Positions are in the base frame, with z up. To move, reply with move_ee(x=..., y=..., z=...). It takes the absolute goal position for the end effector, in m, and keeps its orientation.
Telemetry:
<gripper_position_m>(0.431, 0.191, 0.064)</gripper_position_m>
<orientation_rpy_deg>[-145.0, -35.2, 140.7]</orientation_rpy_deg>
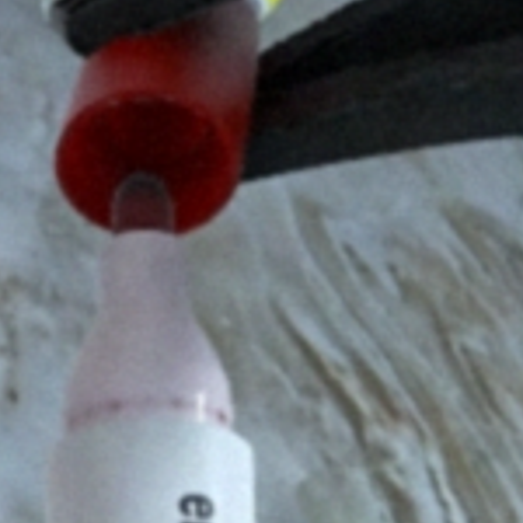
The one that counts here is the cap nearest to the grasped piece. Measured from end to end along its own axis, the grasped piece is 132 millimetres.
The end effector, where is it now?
(0.431, 0.191, 0.064)
